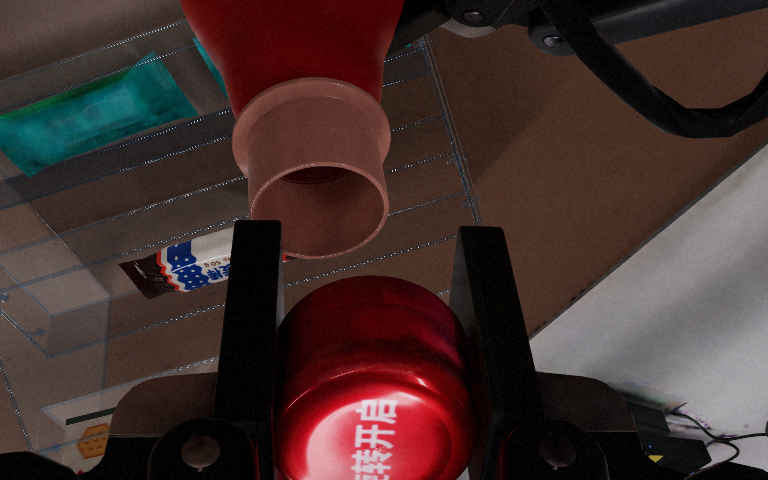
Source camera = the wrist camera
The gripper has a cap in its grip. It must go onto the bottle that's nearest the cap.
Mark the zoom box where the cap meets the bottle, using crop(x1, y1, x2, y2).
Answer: crop(60, 10, 530, 480)
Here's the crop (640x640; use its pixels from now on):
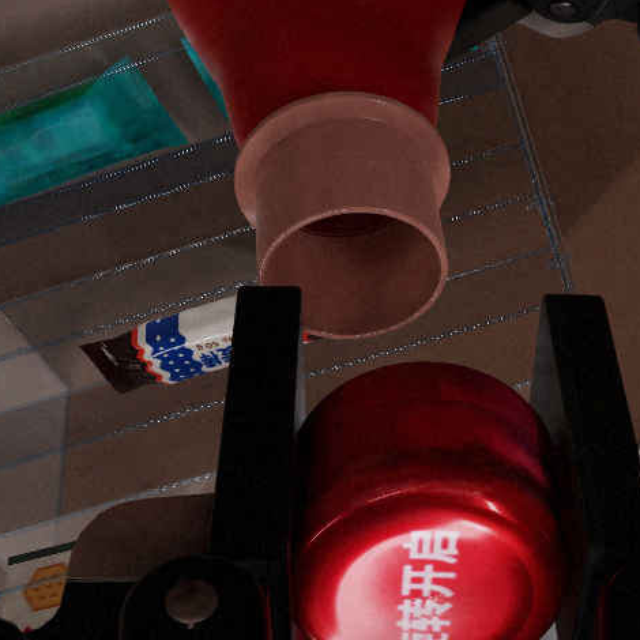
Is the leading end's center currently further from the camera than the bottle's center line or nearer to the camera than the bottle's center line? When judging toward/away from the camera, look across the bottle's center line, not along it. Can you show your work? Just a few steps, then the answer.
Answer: Leading end at [422, 464], bottle at [354, 278]
Gap along the axis ≈ 29.7 mm
Pushed straight on, it lands at [390, 265]
Its miss has a component of 7.4 px nearer to the camera
Scale that way ≈ 5.58 px/mm
Offset = 7.4 / 5.58 = 1.3 mm
So: nearer
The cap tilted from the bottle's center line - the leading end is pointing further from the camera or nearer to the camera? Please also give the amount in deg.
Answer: further, 15°
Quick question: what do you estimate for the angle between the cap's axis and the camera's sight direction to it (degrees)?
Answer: 41°
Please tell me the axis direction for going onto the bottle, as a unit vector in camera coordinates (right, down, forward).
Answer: [-0.14, -0.74, 0.65]
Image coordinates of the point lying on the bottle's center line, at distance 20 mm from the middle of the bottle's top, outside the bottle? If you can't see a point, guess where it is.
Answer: [371, 406]
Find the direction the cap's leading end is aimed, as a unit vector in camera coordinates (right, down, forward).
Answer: [-0.03, -0.55, 0.83]
